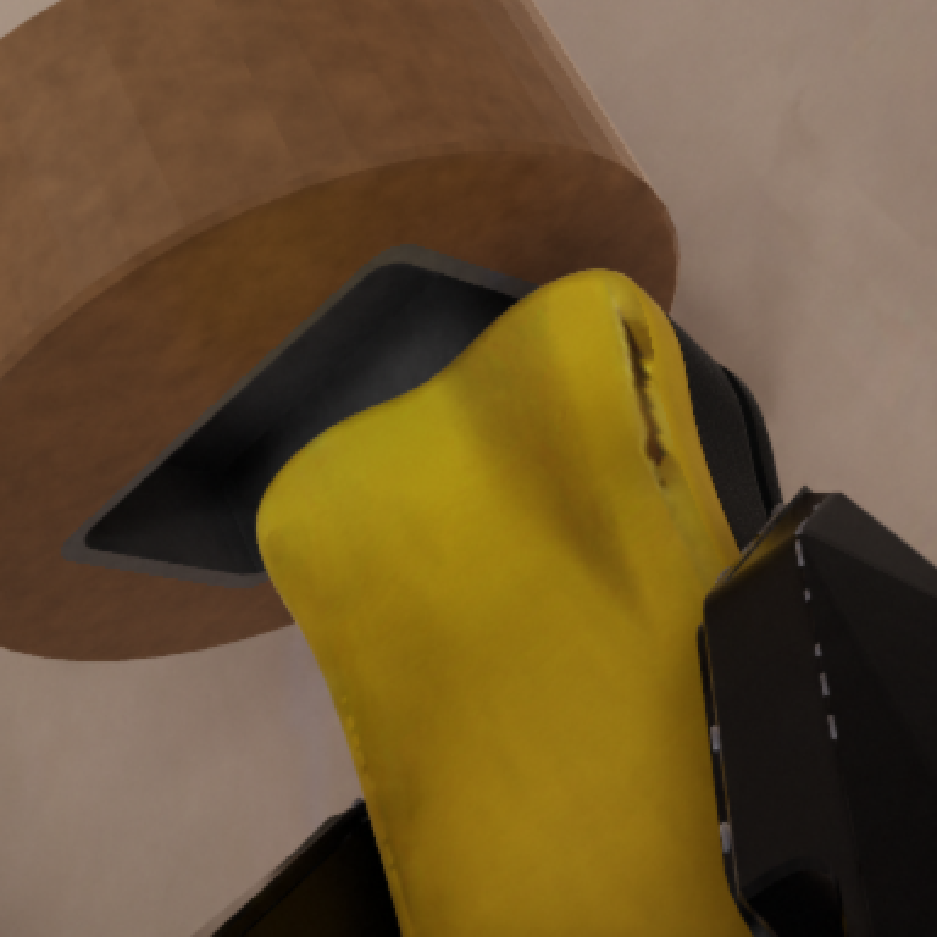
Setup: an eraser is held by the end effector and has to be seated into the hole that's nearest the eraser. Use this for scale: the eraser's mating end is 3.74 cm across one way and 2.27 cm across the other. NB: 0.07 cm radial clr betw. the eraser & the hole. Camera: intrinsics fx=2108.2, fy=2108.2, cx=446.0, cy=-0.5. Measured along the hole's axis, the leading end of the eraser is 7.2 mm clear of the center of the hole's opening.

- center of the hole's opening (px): (320, 428)
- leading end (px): (485, 412)
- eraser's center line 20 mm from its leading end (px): (565, 616)
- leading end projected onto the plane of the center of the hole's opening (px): (449, 343)
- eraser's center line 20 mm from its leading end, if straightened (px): (596, 623)
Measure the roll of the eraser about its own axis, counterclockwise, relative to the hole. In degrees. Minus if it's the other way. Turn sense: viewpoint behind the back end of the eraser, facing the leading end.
-11
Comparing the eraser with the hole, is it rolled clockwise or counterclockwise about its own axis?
clockwise
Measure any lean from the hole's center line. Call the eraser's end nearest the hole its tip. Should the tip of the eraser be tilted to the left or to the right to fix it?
The tip should be tilted to the left.
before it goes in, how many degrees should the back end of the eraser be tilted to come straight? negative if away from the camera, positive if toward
-9°
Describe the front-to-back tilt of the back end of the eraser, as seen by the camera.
Leaning toward the camera
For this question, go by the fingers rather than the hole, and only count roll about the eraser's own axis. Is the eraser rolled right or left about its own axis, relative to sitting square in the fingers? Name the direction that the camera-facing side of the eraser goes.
right
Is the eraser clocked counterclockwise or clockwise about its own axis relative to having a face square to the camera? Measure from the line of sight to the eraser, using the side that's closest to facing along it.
counterclockwise
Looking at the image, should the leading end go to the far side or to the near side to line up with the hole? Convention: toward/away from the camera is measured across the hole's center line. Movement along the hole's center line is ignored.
far side
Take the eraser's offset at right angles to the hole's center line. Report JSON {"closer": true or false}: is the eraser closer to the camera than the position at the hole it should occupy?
{"closer": true}
